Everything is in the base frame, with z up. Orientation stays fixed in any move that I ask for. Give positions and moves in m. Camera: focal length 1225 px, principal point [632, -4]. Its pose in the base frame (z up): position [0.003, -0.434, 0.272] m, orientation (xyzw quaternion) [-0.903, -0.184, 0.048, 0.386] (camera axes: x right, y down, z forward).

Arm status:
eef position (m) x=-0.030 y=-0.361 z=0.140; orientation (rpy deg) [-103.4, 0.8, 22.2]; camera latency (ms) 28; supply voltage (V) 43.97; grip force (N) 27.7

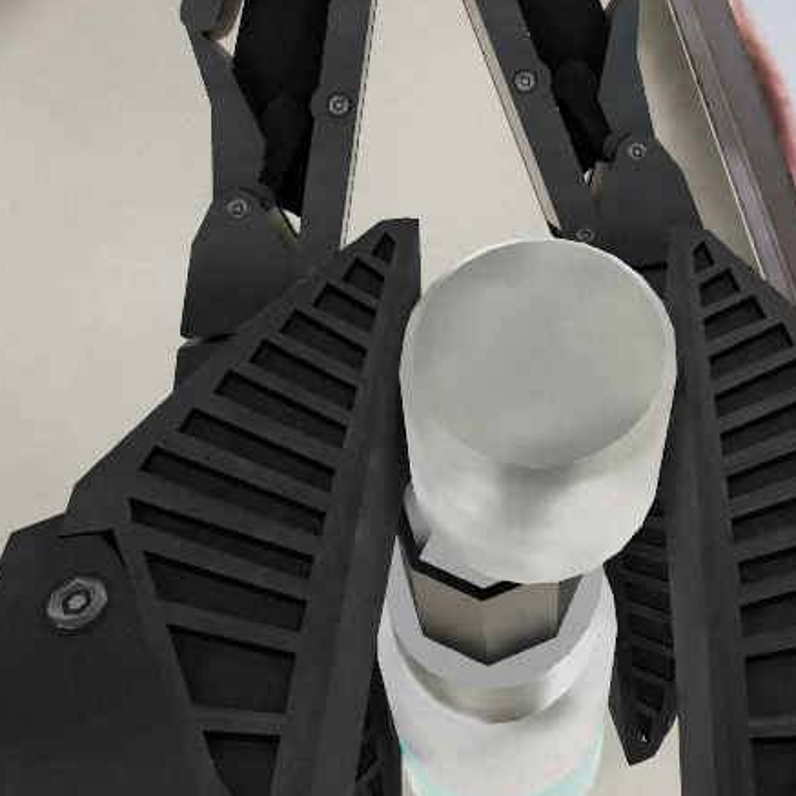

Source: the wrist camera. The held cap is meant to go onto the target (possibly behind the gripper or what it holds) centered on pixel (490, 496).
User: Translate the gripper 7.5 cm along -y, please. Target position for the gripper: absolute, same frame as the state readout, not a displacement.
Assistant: x=-0.030 y=-0.436 z=0.140
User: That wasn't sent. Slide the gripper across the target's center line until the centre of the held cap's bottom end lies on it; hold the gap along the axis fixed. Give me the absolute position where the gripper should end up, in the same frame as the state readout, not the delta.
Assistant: x=-0.035 y=-0.365 z=0.140
